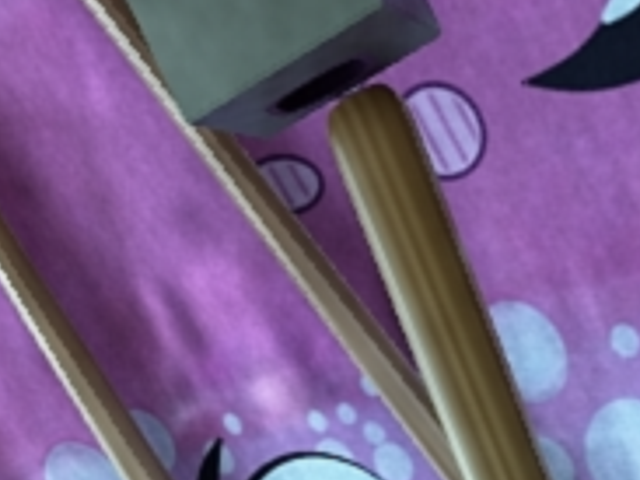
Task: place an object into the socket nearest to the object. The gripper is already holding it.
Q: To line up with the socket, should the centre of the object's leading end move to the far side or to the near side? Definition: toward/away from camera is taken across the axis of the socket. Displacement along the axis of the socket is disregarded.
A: near side
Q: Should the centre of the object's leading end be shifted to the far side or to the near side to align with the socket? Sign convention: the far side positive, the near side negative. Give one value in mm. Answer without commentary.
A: -5
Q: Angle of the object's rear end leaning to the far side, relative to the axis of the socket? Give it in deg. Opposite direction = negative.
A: -8
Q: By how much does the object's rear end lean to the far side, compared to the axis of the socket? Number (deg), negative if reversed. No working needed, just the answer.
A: -8
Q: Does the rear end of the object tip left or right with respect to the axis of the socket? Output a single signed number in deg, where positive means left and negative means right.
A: 3
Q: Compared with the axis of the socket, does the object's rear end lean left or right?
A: left
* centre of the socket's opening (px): (322, 86)
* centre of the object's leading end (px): (359, 97)
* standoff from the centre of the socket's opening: 2 mm
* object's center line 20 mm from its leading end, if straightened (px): (430, 253)
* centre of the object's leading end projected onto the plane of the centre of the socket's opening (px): (353, 84)
